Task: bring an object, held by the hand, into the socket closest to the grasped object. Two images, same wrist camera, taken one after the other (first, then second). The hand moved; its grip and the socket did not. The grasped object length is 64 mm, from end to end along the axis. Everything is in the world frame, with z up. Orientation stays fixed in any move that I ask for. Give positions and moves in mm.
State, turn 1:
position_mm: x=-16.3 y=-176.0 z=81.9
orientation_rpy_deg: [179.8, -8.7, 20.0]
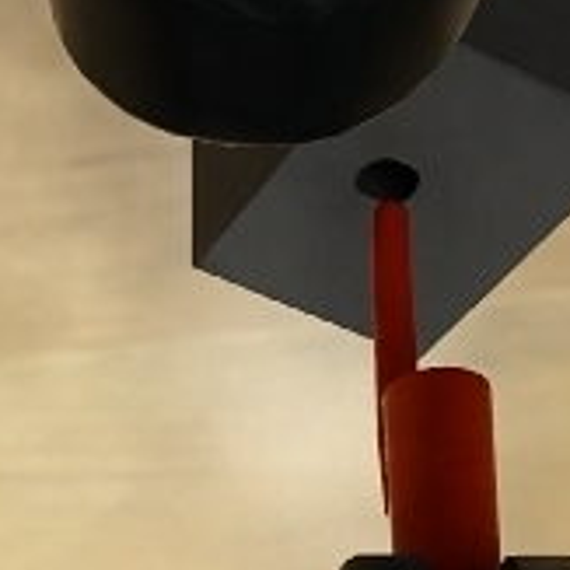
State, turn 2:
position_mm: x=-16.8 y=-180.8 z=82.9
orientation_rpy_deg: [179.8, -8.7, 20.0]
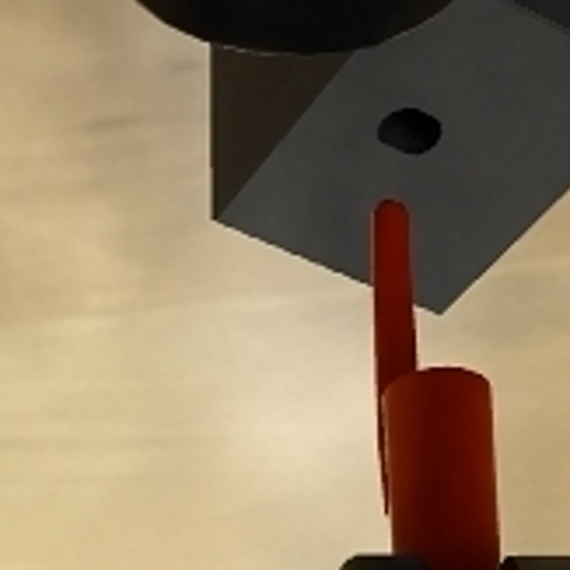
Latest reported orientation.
[179.8, -8.7, 20.0]
